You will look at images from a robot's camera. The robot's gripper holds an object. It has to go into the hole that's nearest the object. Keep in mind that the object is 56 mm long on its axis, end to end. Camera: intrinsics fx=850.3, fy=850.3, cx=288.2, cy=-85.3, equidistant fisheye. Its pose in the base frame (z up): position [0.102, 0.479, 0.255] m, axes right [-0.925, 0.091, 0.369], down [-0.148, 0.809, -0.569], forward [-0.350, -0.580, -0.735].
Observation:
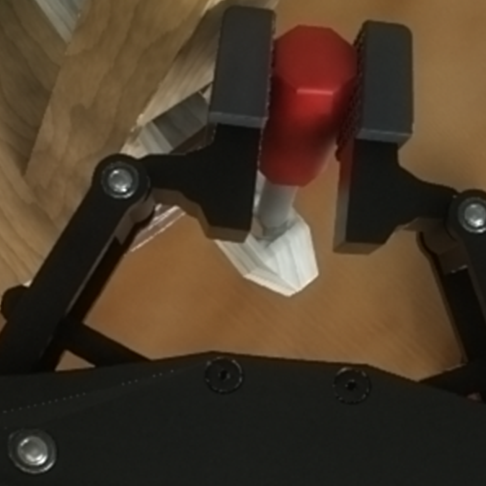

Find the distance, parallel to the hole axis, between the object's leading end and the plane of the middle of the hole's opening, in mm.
1.3 mm
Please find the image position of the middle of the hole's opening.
(265, 218)
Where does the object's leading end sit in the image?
(269, 221)
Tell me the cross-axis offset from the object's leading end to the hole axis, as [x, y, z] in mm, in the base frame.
[0.3, -1.1, 0.0]
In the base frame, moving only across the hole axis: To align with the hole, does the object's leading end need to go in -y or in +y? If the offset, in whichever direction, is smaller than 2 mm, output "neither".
neither
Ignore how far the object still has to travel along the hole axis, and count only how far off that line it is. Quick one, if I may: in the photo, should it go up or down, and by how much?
Up, 1.1 mm
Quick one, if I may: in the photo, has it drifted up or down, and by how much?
Down, 1.1 mm
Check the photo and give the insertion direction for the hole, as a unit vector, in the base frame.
[0.00, 0.00, -1.00]
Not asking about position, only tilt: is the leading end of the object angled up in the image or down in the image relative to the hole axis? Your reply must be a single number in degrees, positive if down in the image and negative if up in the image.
9
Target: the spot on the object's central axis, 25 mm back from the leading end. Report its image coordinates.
(286, 160)
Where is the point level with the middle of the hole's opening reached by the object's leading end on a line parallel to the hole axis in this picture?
(267, 223)
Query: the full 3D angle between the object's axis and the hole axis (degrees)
16
